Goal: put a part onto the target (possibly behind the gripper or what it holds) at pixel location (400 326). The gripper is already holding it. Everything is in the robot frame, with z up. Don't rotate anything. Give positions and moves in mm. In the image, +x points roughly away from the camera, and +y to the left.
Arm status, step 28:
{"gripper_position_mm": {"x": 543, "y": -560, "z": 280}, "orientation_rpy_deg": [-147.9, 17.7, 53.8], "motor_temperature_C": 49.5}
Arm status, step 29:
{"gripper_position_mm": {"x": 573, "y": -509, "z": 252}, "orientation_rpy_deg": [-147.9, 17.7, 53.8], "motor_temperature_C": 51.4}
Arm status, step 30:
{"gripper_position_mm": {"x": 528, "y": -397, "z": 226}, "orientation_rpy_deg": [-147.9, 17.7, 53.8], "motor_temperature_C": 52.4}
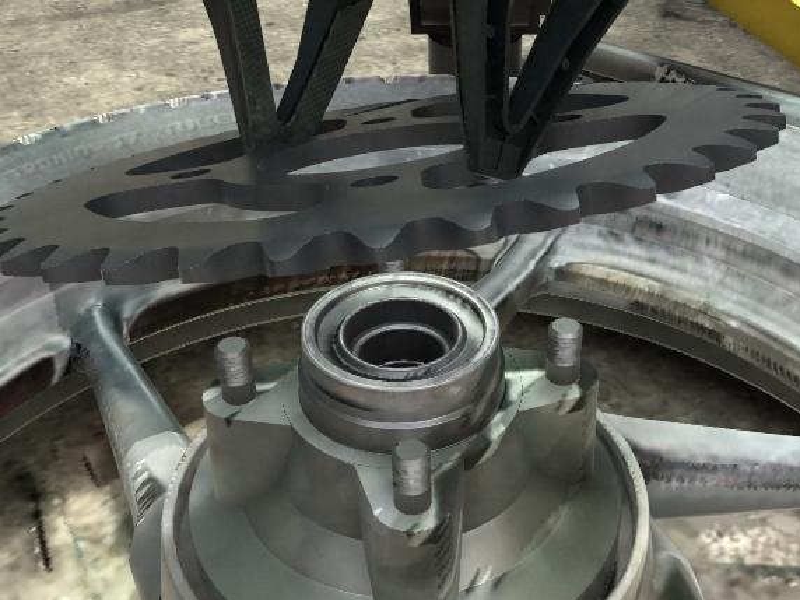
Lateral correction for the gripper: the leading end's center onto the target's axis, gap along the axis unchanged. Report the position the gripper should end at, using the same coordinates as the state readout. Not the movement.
{"x": 528, "y": -400, "z": 226}
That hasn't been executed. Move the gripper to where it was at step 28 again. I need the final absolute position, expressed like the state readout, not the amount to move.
{"x": 543, "y": -560, "z": 280}
